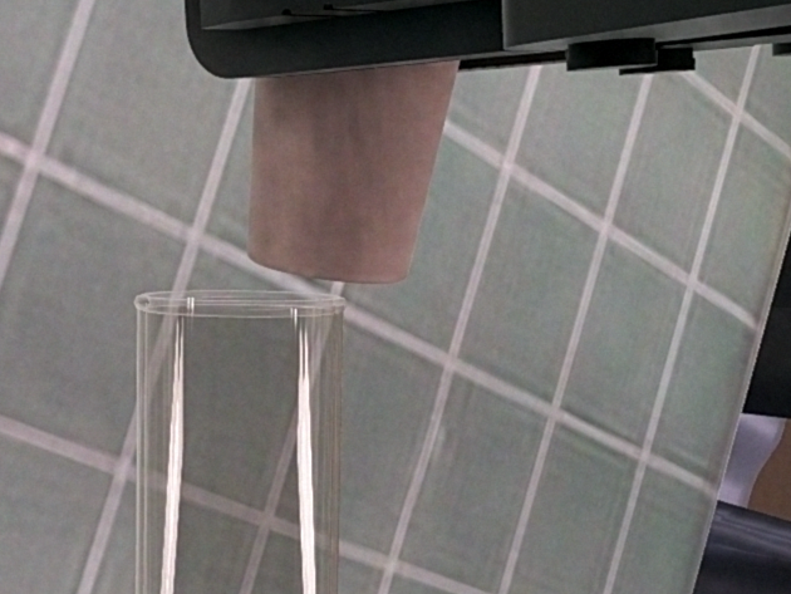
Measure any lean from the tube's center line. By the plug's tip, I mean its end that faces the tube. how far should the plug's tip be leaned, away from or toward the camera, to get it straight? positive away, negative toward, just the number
-7°
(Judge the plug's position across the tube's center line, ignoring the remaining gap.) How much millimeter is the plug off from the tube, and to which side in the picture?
8.0 mm to the right
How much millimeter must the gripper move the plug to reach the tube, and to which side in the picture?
8.0 mm to the left
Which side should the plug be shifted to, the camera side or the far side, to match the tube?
The camera side, 5.2 mm.
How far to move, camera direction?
5.2 mm toward the camera.
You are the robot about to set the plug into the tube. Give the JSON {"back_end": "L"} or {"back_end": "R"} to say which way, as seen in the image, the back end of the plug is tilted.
{"back_end": "R"}
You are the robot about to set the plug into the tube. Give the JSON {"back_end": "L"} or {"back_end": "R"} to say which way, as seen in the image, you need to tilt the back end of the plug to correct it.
{"back_end": "L"}
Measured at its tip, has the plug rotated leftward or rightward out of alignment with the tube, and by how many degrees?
Leftward, 7°
